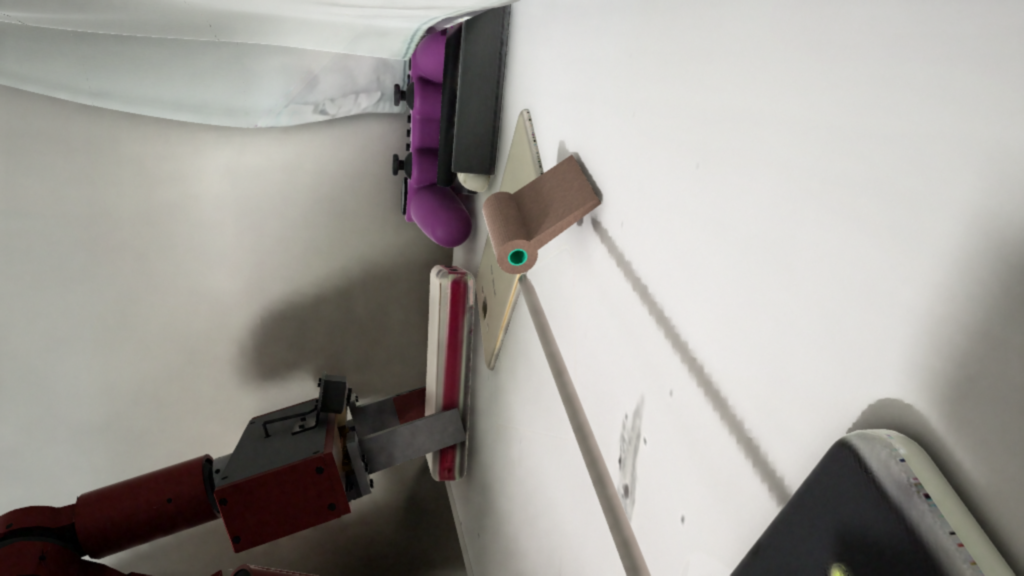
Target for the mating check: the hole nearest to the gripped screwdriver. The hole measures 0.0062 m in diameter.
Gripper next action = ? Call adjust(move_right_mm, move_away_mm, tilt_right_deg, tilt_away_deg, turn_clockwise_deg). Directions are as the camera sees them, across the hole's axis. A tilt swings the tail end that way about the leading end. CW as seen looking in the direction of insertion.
adjust(0.5, 0.6, -1, 4, 0)

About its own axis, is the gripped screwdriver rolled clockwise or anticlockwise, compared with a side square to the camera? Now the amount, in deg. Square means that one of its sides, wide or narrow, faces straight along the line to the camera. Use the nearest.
Anticlockwise, 17°

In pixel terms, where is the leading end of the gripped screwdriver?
(522, 274)

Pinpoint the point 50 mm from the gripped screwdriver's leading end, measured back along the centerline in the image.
(553, 355)

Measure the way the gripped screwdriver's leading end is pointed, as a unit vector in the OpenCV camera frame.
[-0.18, -0.51, 0.84]

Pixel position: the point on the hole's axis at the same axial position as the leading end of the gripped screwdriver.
(523, 275)

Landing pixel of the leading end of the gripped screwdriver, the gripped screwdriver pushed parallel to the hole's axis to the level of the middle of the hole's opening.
(516, 256)

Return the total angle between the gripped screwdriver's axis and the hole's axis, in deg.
5°
